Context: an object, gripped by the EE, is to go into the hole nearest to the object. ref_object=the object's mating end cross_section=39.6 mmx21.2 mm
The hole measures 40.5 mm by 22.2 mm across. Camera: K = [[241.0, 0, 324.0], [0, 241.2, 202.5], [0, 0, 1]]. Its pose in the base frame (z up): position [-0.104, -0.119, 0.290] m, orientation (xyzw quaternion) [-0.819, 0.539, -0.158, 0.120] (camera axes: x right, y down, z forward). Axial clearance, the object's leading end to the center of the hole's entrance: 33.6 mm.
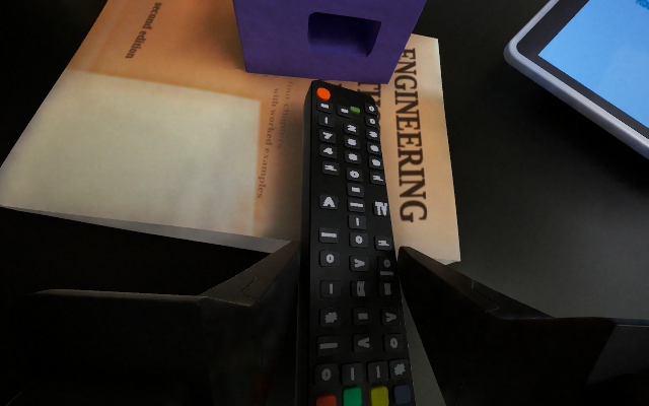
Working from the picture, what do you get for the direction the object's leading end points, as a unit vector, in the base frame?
[0.92, 0.39, 0.02]
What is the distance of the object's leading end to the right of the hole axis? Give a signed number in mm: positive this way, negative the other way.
-5
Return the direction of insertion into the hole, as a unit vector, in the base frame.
[0.92, 0.39, 0.00]
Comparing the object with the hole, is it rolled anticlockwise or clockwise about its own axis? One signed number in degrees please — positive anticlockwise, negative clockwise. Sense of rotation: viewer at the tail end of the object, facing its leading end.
-13
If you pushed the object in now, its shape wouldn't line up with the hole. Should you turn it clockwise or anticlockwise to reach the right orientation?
Turn it anticlockwise.
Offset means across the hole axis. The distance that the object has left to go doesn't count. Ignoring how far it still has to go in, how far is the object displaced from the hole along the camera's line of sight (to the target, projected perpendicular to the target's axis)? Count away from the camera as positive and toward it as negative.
+13 mm
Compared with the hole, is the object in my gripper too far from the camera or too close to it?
It's too far from the camera.
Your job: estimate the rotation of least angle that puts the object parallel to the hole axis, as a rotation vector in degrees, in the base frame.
[0, 1, 0]
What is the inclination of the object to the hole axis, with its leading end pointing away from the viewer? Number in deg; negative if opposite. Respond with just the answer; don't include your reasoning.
-1
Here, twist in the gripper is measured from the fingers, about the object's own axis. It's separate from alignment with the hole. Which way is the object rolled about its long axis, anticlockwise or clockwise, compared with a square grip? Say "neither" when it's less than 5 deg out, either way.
Clockwise
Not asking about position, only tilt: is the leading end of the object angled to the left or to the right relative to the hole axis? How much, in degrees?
Right, 1 deg
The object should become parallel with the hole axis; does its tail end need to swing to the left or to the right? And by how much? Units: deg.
Right, 1 deg
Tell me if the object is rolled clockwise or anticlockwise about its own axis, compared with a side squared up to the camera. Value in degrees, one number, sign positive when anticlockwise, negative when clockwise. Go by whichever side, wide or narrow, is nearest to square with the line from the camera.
-26
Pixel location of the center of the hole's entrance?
[342, 36]
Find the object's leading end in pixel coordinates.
[338, 98]
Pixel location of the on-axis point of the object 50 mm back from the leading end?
[341, 175]
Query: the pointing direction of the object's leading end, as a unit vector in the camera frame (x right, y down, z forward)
[-0.02, -0.94, 0.35]
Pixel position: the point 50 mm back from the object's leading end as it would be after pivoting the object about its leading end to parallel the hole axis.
[342, 175]
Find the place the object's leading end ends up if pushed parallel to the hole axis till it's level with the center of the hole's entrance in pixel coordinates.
[335, 57]
